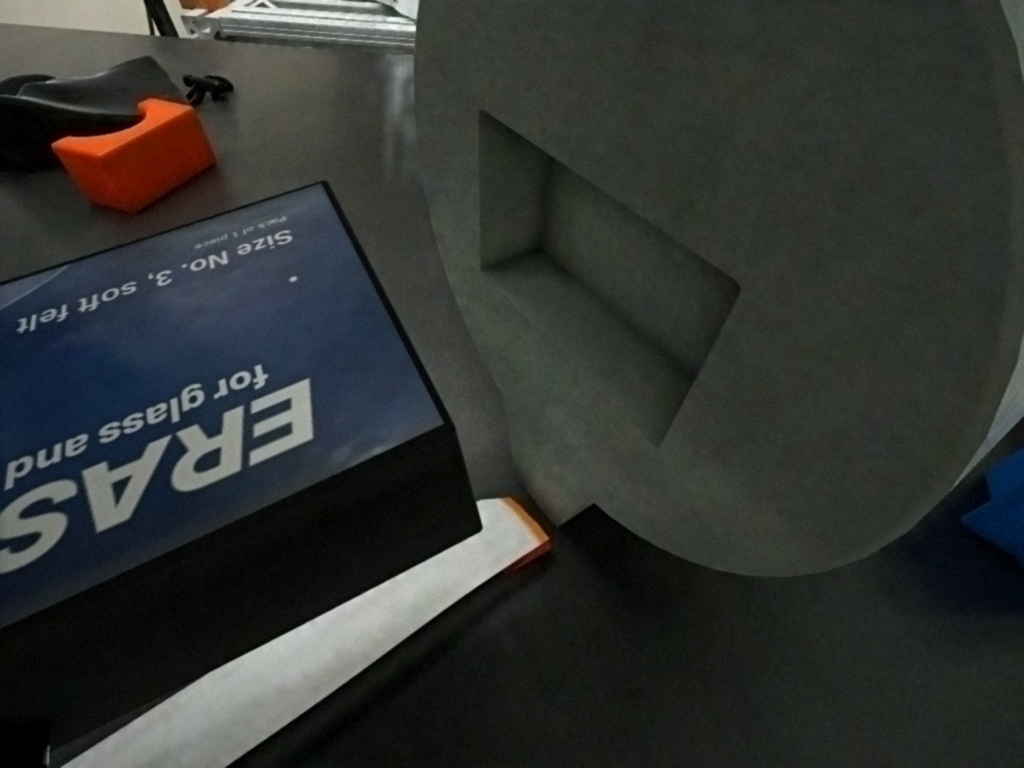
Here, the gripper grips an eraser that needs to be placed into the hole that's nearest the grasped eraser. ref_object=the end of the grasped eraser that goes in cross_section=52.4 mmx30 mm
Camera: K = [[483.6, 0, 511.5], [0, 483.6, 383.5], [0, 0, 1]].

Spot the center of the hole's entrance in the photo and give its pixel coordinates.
[567, 275]
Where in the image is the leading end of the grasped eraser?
[403, 348]
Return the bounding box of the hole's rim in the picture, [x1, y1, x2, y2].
[477, 104, 743, 451]
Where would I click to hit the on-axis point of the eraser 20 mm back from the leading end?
[270, 401]
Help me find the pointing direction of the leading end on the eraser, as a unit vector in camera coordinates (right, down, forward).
[0.89, -0.39, 0.23]
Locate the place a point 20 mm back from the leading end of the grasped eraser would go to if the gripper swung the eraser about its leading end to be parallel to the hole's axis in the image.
[268, 405]
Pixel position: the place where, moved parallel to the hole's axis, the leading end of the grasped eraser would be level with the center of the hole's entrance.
[565, 279]
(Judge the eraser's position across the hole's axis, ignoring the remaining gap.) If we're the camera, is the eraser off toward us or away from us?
away from us
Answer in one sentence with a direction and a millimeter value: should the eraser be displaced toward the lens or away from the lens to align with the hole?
It should be displaced 1.0 mm toward the lens.
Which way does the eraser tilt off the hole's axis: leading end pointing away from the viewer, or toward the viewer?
toward
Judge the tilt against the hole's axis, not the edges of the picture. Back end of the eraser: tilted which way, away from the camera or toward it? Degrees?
Away from the camera, 9°
